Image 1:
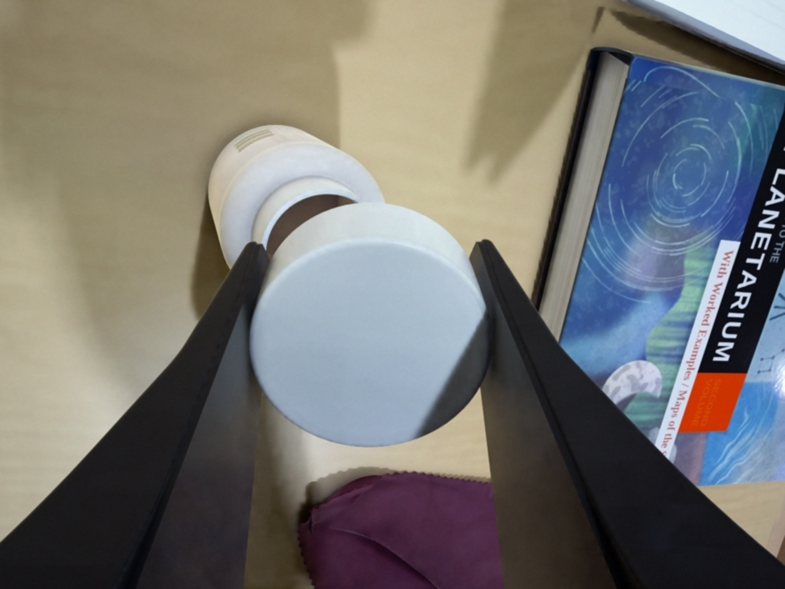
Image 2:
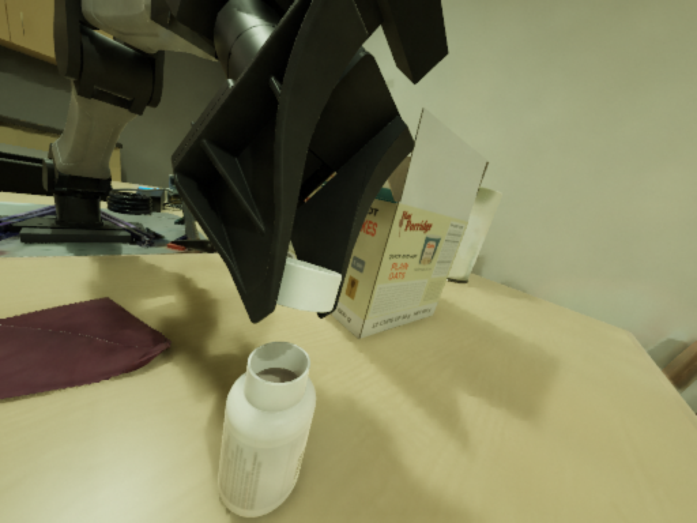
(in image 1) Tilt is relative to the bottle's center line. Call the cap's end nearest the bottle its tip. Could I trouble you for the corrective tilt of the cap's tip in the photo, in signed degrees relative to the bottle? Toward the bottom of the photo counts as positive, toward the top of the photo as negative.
+6°

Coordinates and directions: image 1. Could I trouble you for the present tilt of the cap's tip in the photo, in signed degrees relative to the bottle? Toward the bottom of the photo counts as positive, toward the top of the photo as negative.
-6°

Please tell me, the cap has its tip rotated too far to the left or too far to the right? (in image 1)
Too far to the right.
